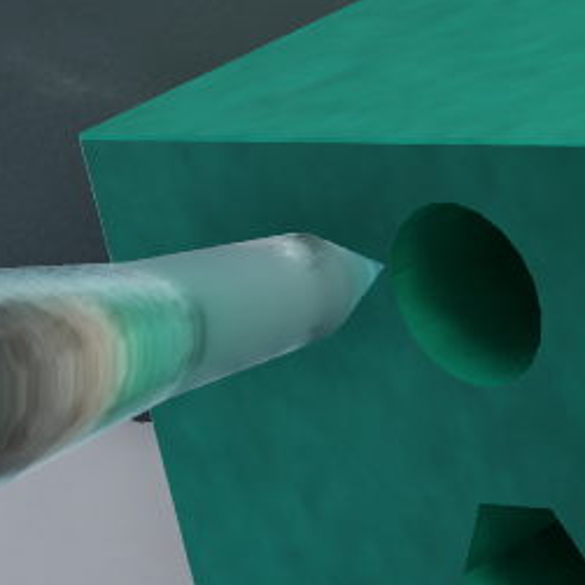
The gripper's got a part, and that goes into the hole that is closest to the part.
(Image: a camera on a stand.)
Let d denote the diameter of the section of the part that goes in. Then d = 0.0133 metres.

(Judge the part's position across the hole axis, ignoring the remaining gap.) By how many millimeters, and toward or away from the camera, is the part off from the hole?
2 mm toward the camera.
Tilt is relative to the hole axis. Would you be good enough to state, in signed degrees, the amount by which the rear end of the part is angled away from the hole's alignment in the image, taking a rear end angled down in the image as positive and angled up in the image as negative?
-8°
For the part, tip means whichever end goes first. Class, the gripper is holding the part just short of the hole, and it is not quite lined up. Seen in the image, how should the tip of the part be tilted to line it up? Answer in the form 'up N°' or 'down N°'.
up 8°
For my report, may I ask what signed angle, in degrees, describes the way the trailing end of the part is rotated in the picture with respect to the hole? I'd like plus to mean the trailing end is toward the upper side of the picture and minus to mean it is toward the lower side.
+8°
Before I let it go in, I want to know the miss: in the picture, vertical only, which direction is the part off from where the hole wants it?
Up
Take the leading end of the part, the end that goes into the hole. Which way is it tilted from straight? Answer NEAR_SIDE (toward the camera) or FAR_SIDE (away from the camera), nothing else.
FAR_SIDE
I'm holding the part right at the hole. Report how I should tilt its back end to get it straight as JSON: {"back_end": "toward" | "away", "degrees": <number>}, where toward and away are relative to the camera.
{"back_end": "away", "degrees": 8}
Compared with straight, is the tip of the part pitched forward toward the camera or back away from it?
The tip is pitched back away from the camera.
